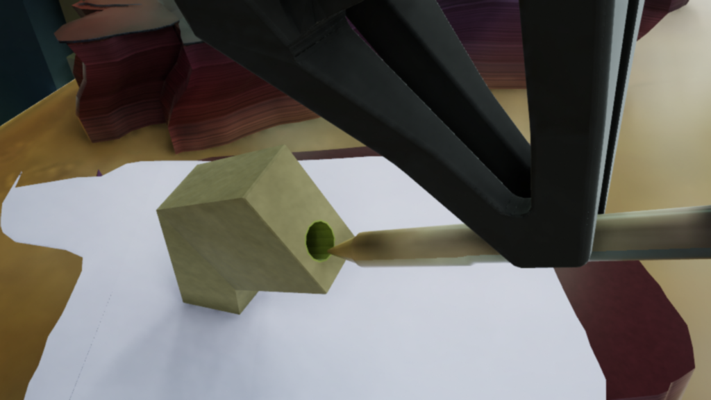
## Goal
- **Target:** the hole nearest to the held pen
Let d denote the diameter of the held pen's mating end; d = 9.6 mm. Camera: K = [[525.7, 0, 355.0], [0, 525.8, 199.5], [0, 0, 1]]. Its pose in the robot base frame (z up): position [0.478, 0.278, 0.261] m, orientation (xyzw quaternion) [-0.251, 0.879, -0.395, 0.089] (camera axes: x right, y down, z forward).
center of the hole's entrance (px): [320, 240]
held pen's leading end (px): [328, 251]
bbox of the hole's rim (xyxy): [306, 221, 333, 260]
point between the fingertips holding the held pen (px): [560, 244]
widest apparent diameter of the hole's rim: 39 px
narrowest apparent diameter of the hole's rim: 28 px
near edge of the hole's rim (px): [305, 241]
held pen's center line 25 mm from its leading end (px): [399, 247]
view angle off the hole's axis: 45°
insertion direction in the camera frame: [-0.75, 0.08, 0.66]
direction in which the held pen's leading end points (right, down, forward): [-0.74, 0.10, 0.67]
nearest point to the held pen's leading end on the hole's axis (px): [322, 240]
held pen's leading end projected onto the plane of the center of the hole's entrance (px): [326, 251]
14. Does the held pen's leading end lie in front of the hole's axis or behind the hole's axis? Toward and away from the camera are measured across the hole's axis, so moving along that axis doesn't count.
behind
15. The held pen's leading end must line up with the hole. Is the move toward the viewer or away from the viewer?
toward
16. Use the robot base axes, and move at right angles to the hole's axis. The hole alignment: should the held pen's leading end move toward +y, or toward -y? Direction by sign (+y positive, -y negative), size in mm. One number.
0
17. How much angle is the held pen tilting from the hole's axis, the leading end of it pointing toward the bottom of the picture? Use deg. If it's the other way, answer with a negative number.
+1
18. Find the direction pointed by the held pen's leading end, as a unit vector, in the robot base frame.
[0.83, 0.00, -0.55]
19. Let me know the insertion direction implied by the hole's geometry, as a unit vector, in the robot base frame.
[0.84, 0.00, -0.54]
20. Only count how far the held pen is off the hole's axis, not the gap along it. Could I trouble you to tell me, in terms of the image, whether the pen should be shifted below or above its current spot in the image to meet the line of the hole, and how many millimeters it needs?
Above, 3 mm
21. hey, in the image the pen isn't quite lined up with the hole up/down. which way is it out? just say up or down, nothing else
down
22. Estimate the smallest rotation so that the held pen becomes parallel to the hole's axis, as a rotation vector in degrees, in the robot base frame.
[0, -1, 0]
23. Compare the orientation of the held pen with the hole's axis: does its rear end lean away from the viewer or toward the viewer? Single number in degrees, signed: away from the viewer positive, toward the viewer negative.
-1
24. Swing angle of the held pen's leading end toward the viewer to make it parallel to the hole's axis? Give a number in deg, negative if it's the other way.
+1
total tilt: 1°
